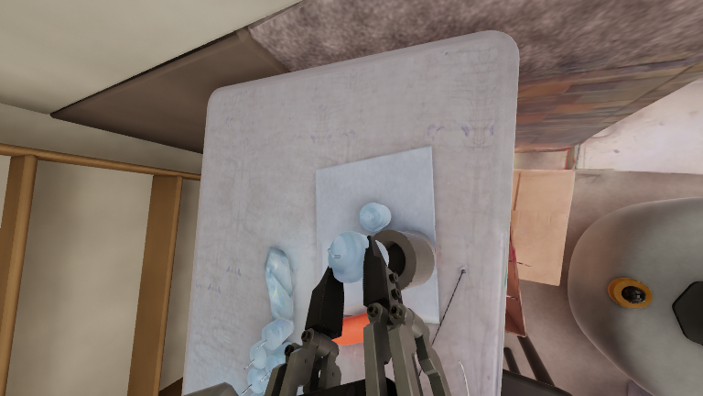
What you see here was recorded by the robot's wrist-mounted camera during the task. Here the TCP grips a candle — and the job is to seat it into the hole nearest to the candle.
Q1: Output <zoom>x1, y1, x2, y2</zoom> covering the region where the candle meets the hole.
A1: <zoom>260, 180, 440, 360</zoom>
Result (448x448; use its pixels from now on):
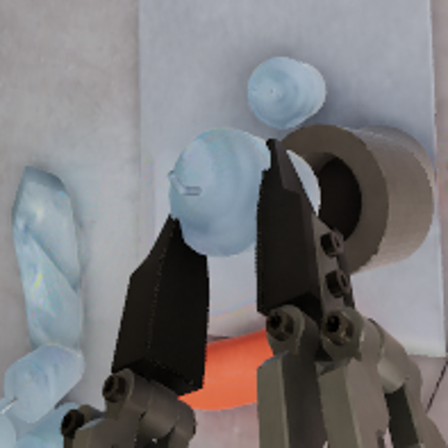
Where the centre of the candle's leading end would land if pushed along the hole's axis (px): [324, 195]
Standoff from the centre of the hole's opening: 33 mm

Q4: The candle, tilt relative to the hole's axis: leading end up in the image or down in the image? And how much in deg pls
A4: Down, 3 degrees

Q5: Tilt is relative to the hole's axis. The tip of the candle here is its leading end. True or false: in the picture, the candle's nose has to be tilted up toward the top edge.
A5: True

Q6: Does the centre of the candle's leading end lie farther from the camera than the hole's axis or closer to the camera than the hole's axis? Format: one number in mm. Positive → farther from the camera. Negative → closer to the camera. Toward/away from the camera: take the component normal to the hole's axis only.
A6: -3

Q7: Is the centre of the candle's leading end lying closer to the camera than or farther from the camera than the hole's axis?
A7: Closer
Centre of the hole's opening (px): [318, 198]
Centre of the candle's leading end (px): [279, 196]
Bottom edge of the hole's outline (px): [321, 248]
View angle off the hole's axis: 30 degrees
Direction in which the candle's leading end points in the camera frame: [0.54, 0.29, 0.79]

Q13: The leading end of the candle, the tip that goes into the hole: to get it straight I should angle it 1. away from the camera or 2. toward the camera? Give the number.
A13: 2

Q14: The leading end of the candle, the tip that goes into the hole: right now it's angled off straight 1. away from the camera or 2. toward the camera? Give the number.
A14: 1
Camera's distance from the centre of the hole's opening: 22.3 cm
